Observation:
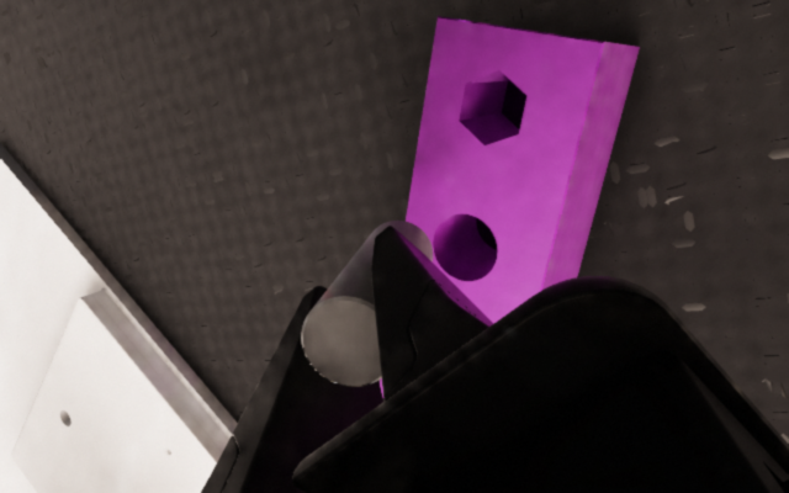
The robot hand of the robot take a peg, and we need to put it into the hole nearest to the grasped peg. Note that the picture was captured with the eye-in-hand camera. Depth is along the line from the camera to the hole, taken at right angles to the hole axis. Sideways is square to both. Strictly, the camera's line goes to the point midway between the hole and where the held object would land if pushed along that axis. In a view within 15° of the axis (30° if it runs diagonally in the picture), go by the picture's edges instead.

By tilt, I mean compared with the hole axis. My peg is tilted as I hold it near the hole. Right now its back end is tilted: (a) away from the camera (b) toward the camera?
b
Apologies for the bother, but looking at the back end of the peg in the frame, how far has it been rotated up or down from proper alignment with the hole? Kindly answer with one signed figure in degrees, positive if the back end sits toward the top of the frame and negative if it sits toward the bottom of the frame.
-11°
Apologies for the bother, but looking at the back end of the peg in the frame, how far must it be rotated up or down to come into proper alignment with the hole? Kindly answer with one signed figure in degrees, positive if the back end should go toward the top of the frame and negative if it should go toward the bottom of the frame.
+11°
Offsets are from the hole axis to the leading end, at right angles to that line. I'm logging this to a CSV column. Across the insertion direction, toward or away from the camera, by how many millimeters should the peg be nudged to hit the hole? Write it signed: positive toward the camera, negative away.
6.3
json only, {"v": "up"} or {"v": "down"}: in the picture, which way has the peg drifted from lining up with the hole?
{"v": "up"}
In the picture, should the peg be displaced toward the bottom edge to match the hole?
Yes
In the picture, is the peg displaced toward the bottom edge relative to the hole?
No
